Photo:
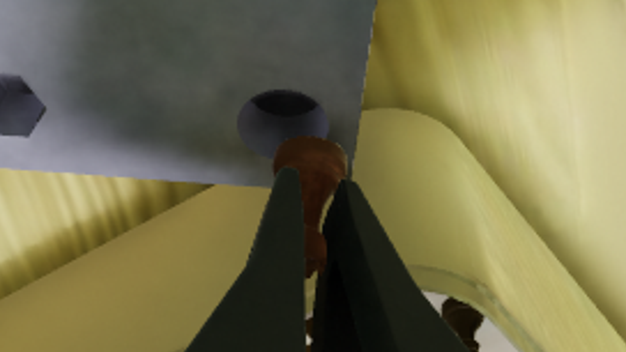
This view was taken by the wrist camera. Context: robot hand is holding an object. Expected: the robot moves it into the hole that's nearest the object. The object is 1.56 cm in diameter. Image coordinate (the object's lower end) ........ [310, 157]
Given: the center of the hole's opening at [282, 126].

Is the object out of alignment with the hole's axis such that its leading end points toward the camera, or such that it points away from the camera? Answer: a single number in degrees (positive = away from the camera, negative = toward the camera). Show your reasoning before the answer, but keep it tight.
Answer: If it were straight, the object would be seen about 43° from end-on
It's seen about 55° from end-on
Its tail end leans 55 - 43 = 12° away from the camera, so its leading end points toward the camera
Final answer: -12

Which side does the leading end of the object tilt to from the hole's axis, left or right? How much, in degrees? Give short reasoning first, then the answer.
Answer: Leading end at [310, 157]
10 mm back along its center line: [306, 198]
If it were straight, that would be at [309, 192]
The difference has a component of 2.3 px left
At about 4.99 px/mm, that's 2.3 / 4.99 = 0.5 mm
Its tail end leans asin(0.5 / 10) = 3° that way, so its leading end points right
Final answer: Right, 3 deg

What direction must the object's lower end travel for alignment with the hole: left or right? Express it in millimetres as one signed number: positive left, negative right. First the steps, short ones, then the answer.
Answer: Leading end at [310, 157], hole at [282, 126]
Gap along the axis ≈ 5.0 mm
Pushed straight in, it lands at [310, 141]
Its miss has a component of 28.7 px right
Scale that way ≈ 4.64 px/mm
Offset = 28.7 / 4.64 = 6.2 mm
Final answer: 6.2

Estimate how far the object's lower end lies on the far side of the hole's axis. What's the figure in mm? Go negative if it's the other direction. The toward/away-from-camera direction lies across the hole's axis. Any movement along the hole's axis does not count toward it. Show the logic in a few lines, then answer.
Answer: Leading end at [310, 157], hole at [282, 126]
Gap along the axis ≈ 5.0 mm
Pushed straight in, it lands at [310, 141]
Its miss has a component of 13.6 px away from the camera
Scale that way ≈ 3.55 px/mm
Offset = 13.6 / 3.55 = 3.8 mm
Final answer: 3.8
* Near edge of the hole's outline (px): [283, 89]
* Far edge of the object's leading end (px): [309, 177]
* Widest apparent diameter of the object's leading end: 73 px
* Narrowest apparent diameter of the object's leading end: 43 px
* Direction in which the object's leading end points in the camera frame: [0.09, -0.67, 0.74]
